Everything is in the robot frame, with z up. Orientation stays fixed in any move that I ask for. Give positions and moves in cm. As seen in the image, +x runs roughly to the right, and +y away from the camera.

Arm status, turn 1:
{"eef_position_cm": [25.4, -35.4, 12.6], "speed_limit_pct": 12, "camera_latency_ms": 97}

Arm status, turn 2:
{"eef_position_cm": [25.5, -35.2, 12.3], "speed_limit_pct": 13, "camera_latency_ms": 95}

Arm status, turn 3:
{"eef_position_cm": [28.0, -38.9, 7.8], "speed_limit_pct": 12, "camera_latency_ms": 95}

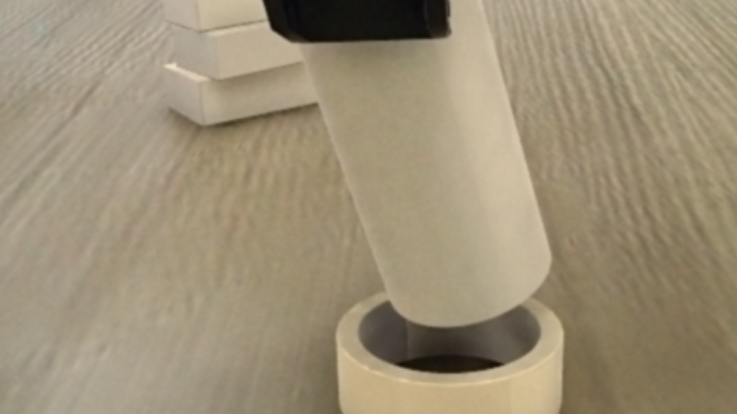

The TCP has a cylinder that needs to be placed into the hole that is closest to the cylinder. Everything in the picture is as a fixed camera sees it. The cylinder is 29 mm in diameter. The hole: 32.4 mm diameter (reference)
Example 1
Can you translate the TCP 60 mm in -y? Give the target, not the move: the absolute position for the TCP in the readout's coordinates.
[28.0, -44.9, 7.8]
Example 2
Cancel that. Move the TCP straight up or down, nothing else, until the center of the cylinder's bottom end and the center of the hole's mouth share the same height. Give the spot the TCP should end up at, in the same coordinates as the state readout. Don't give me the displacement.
[28.0, -38.9, 6.6]
